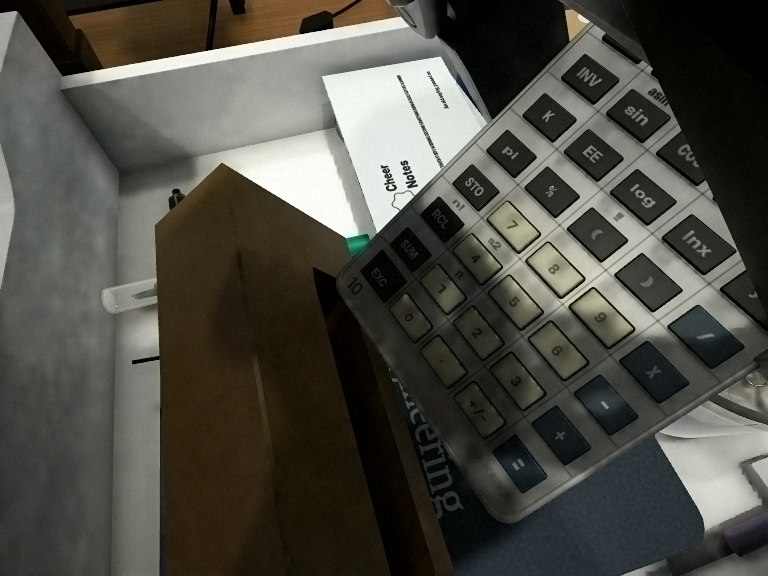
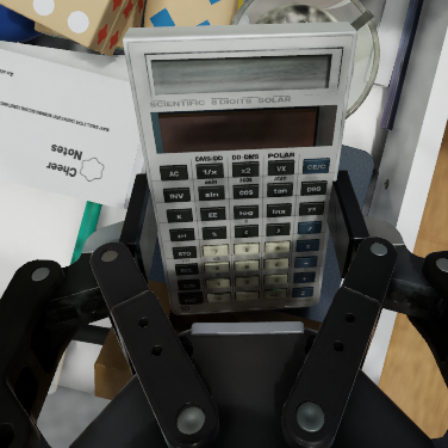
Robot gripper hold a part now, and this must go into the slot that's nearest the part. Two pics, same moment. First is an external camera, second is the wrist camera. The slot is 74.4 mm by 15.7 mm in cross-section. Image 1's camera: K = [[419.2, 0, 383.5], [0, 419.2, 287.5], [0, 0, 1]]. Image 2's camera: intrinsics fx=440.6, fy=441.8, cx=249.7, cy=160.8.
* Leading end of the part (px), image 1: (412, 387)
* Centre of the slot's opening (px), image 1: (366, 403)
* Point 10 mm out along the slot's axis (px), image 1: (400, 385)
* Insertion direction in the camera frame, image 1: [-0.79, 0.50, 0.36]
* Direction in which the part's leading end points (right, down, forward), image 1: [-0.70, 0.66, 0.28]
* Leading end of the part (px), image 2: (245, 302)
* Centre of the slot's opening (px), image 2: (242, 331)
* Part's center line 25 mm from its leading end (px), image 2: (244, 268)
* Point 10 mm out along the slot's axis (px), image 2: (246, 319)
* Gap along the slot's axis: 7.3 mm
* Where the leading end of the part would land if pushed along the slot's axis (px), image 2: (242, 310)
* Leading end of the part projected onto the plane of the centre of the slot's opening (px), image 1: (389, 399)

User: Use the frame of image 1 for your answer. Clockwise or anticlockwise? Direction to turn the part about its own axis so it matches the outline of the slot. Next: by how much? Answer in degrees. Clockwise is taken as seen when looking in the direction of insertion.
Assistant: 12° clockwise

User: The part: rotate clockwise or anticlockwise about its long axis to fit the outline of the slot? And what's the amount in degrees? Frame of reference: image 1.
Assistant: 12° clockwise

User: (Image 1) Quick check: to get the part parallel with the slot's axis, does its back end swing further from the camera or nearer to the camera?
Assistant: Nearer

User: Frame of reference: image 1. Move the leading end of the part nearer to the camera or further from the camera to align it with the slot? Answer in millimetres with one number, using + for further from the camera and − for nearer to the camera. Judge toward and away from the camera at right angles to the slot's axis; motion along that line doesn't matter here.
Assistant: -11.2

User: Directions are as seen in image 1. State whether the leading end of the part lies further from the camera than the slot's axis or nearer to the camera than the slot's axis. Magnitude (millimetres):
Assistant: 11.2 mm further

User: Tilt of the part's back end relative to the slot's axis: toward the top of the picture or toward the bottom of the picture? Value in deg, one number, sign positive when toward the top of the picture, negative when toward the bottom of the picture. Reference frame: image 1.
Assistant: 11

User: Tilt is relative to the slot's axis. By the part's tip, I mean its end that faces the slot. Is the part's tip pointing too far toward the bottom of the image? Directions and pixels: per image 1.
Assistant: Yes
